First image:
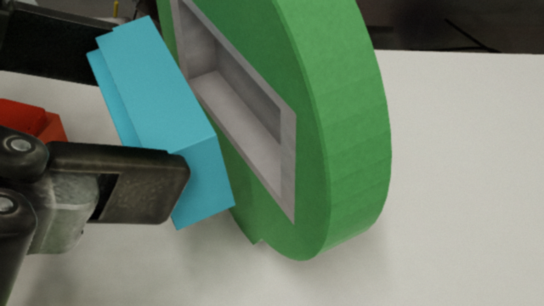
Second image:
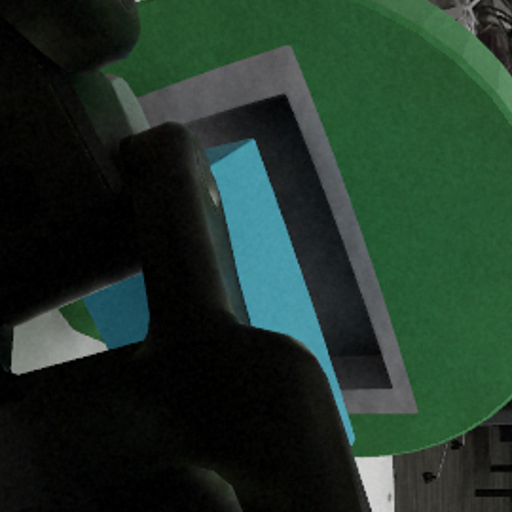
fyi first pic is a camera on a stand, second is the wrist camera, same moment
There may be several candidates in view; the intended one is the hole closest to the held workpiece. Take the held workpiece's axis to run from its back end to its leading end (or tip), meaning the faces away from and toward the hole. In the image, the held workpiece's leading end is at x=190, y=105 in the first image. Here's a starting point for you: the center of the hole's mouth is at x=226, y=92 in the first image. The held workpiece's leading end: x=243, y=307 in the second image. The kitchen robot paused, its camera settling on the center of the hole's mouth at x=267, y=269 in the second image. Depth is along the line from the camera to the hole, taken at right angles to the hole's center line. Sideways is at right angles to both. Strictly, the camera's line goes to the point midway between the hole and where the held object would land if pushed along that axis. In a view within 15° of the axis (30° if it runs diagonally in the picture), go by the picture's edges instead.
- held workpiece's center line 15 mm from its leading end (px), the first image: x=145, y=123
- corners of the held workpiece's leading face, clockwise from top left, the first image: x=148, y=14, x=216, y=134, x=235, y=205, x=171, y=85
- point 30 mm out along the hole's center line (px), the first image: x=140, y=124
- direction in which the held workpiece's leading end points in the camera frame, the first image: [0.90, -0.38, 0.20]
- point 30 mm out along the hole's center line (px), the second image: x=204, y=364
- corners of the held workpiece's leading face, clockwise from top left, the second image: x=124, y=169, x=254, y=137, x=355, y=439, x=235, y=424
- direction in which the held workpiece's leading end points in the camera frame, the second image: [0.55, -0.53, 0.64]
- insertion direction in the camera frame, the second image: [0.42, -0.60, 0.67]
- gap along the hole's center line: 13.0 mm
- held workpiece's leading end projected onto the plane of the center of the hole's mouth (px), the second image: x=268, y=269
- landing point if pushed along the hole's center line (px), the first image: x=226, y=92
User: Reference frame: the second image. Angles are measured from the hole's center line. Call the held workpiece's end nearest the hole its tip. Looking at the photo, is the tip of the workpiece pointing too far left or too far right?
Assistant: It's pointing too far right.
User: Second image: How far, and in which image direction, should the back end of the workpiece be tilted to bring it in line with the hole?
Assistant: 9° to the right
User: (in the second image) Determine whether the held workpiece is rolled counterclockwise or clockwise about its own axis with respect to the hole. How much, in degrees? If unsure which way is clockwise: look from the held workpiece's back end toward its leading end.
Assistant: 0°
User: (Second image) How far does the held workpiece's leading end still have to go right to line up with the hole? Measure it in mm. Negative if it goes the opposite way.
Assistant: -0.2
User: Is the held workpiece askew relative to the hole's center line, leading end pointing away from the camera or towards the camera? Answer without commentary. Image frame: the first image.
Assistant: towards
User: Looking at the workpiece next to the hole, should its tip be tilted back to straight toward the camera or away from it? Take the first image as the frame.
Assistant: Its tip should be tilted back away from the camera.
